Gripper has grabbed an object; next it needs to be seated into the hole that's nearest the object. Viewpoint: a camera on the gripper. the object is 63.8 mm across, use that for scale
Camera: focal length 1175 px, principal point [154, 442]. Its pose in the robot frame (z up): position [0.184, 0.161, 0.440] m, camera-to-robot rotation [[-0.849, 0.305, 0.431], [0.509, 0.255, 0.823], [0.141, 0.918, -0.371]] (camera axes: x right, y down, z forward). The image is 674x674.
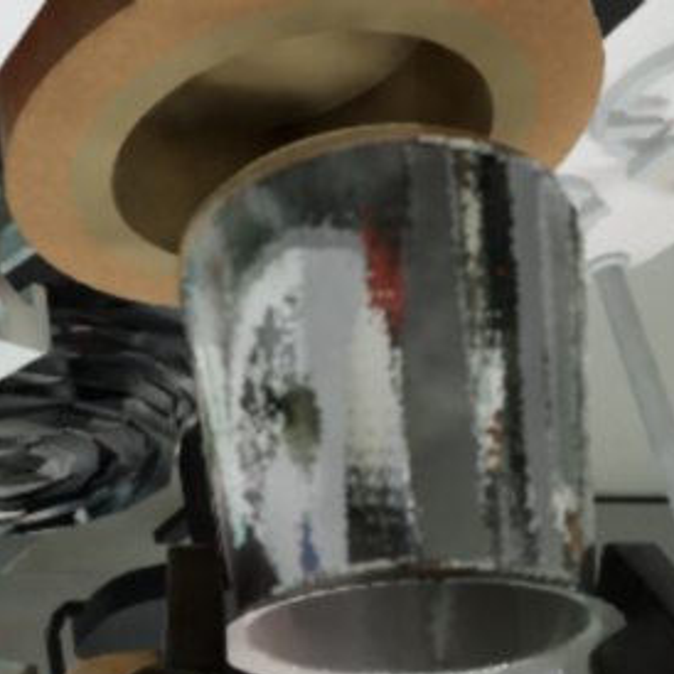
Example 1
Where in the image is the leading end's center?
[371, 236]
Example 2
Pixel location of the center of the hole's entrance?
[301, 164]
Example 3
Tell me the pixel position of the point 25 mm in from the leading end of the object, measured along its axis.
[382, 371]
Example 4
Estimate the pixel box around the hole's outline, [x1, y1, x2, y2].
[111, 30, 494, 265]
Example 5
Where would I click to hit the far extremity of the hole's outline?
[325, 255]
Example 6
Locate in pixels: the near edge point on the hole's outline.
[267, 43]
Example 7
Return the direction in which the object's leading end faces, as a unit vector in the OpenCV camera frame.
[0.01, -0.90, 0.43]
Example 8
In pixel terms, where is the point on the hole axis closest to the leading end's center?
[320, 249]
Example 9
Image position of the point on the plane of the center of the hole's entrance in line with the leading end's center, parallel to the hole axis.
[350, 151]
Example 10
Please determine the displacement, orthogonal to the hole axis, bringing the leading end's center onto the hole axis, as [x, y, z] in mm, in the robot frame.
[8.1, -2.4, 0.0]
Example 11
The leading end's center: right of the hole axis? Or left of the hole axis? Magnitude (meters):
0.008 m right
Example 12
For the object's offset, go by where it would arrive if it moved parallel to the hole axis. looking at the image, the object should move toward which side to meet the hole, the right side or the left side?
the left side
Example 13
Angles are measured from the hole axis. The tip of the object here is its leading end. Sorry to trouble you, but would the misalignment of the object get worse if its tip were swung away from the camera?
Yes
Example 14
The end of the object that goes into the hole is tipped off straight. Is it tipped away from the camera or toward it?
away
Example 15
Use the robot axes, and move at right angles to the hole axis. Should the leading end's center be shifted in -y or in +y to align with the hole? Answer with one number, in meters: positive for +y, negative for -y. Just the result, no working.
-0.002
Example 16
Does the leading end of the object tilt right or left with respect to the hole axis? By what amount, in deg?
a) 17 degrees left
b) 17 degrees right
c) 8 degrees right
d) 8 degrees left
c
